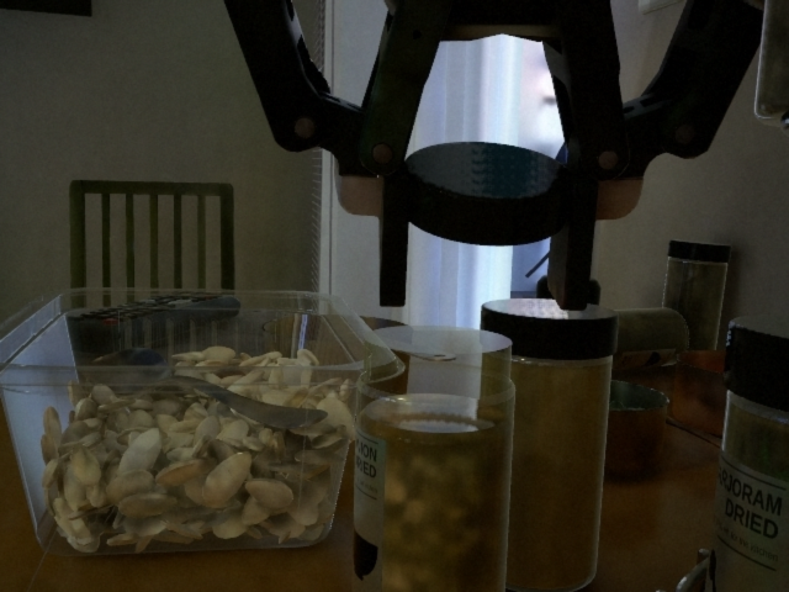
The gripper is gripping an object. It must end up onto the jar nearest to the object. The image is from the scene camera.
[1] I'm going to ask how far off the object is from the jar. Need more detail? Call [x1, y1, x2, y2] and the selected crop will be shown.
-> [340, 80, 680, 420]
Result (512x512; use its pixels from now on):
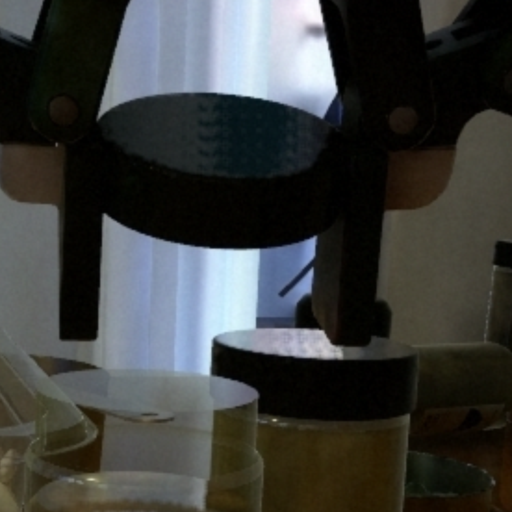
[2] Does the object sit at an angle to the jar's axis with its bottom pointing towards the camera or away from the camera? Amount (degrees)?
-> away, 20°
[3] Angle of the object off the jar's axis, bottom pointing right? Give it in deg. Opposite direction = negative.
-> -2
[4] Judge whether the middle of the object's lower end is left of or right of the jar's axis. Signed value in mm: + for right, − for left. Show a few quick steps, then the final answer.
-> Bottom at x=214, y=197, jar at x=146, y=387
Gap along the axis ≈ 33.5 mm
Pushed straight on, it lands at x=204, y=380
Its miss has a component of 57.7 px right
Scale that way ≈ 5.57 px/mm
Offset = 57.7 / 5.57 = 10.4 mm
=> 10.4
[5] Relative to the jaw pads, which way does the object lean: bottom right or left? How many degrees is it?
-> left, 2°
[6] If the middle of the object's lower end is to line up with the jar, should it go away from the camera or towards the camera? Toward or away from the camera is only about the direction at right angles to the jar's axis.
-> towards
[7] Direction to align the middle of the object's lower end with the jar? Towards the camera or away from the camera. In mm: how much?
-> towards, 9.9 mm
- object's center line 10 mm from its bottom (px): x=219, y=145
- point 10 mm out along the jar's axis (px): x=149, y=331
